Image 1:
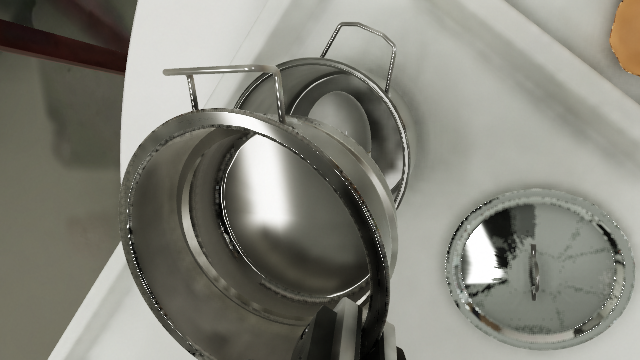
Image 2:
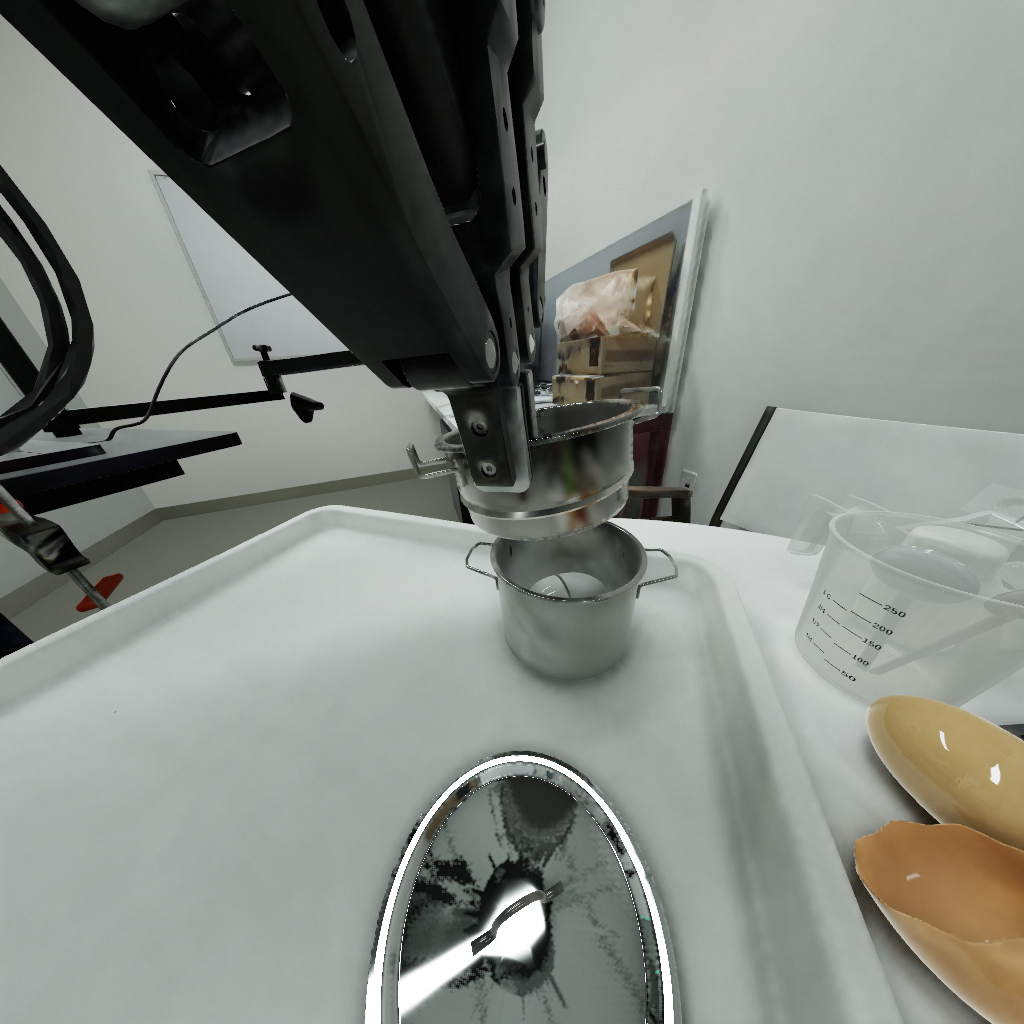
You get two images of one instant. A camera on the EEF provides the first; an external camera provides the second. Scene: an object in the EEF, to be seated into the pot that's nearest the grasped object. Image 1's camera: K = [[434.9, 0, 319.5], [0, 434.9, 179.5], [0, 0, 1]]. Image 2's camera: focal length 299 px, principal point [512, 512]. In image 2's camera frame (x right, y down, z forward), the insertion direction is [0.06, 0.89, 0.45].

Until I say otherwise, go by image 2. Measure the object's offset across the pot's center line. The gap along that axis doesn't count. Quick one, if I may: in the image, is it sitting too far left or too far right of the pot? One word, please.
left
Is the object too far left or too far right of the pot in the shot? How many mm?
Left, 10.8 mm
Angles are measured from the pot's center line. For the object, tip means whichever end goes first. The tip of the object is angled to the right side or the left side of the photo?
It is angled to the right side.
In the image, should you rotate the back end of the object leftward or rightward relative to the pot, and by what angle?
Rightward, 7.4°
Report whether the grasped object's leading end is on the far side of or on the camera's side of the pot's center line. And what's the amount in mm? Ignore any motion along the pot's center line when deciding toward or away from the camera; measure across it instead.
camera's side, 14.1 mm
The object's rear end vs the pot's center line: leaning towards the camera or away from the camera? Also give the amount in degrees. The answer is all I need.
away, 2.0 degrees
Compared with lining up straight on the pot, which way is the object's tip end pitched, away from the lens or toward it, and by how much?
Toward the lens, 2.0°
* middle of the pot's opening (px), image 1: [310, 159]
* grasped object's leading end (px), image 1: [300, 213]
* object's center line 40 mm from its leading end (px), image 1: [248, 258]
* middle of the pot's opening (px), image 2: [565, 547]
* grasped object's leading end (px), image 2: [547, 504]
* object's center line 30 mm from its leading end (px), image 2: [538, 450]
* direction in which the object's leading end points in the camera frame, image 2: [0.19, 0.90, 0.40]
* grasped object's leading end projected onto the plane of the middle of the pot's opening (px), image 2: [547, 560]
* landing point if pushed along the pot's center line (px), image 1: [326, 192]
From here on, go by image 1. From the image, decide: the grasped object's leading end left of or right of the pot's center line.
right
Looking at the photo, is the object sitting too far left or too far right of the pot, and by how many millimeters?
Too far right, 8.4 mm
